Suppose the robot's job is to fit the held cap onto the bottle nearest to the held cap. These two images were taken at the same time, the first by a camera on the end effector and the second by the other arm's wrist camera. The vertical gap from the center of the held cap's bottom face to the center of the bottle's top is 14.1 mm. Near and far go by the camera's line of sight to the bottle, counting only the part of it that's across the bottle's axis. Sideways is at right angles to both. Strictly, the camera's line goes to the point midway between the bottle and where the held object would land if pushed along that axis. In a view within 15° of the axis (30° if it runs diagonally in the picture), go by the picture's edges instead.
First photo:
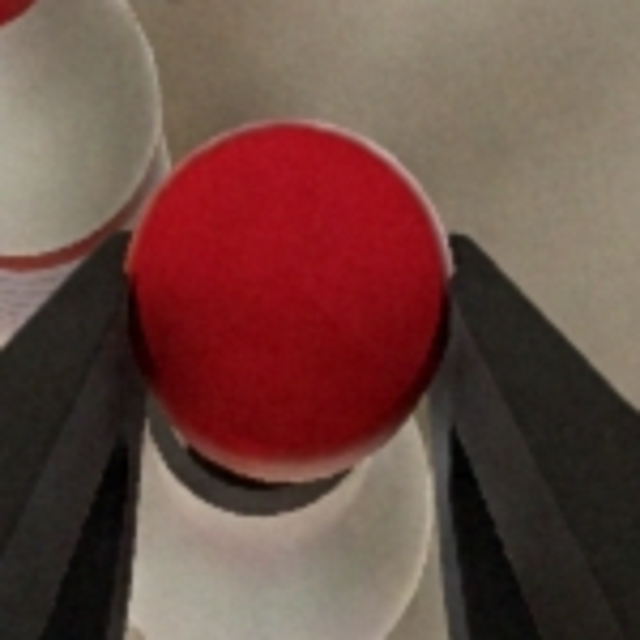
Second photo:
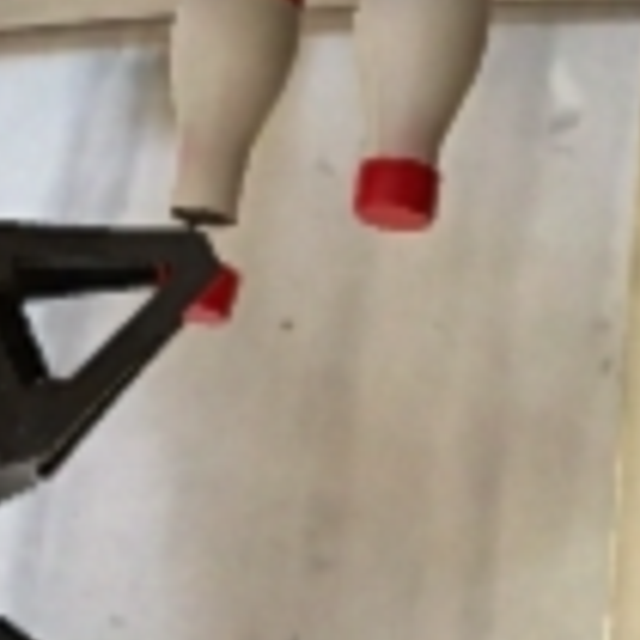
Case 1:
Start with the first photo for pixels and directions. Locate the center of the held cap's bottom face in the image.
x=288, y=310

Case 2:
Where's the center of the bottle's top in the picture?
x=261, y=383

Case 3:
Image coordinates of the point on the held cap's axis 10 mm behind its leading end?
x=289, y=288

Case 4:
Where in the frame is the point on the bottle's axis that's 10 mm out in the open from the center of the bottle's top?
x=260, y=354

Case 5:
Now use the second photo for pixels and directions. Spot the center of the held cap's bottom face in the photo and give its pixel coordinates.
x=203, y=267

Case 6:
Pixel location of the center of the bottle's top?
x=203, y=217

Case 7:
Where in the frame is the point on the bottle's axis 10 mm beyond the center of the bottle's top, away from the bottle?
x=198, y=250

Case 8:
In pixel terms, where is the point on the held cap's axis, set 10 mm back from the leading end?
x=194, y=299

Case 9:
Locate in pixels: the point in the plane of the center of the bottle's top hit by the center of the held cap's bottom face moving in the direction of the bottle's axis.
x=210, y=221

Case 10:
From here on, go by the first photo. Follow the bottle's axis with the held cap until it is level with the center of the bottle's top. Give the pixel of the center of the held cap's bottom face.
x=287, y=355

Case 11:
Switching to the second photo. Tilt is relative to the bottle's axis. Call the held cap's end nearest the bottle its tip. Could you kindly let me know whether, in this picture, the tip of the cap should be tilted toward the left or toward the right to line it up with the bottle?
The tip should be tilted toward the left.

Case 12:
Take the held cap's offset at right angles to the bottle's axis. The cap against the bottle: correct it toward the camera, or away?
toward the camera

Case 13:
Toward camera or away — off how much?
2.4 mm away from the camera.

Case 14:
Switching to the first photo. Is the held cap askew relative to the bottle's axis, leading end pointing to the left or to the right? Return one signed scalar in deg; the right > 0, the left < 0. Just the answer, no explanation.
0
